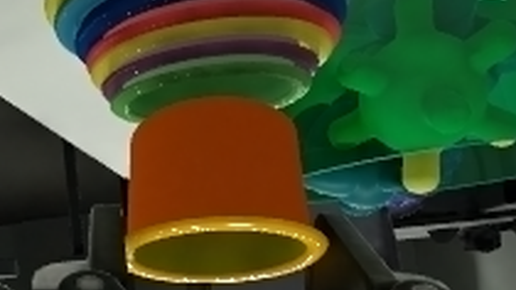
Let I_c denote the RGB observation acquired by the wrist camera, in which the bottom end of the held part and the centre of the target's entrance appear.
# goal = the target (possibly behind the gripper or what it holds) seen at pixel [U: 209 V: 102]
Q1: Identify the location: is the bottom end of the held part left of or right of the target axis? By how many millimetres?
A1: 0 mm

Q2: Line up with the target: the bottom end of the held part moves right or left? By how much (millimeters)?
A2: 0 mm

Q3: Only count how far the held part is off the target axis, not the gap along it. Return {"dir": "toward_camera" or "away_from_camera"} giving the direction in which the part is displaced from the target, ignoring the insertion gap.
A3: {"dir": "toward_camera"}

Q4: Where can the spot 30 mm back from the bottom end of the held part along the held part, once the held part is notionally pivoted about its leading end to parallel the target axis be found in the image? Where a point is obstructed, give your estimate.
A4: (223,248)

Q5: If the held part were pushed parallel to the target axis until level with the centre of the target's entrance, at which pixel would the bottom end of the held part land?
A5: (207,90)

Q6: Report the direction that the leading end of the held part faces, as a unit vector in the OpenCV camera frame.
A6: [-0.01, -0.95, 0.30]

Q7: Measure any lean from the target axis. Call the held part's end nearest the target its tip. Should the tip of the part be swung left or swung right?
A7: It should be swung left.

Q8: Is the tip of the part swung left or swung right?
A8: It's swung right.

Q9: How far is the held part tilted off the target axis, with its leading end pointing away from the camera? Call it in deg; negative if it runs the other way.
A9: +14

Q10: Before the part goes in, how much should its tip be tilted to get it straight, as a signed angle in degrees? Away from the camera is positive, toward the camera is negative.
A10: -14°

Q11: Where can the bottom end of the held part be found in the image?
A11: (212,131)

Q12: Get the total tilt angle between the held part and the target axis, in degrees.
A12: 14°
